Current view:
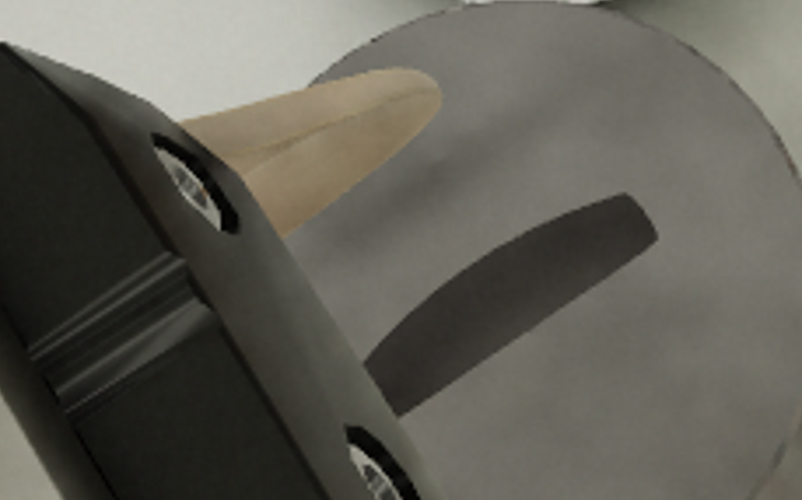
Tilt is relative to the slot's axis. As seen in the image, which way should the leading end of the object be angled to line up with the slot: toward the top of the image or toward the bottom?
bottom

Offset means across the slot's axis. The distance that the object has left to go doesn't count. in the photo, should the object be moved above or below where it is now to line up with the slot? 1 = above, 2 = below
2

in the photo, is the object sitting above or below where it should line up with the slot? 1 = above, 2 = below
1

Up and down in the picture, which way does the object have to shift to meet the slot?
Down

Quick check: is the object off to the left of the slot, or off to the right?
It's off to the left.

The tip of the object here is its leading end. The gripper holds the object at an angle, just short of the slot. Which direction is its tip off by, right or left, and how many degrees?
Left, 2.8 degrees

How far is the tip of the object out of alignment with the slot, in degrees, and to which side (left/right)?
2.8 degrees, left
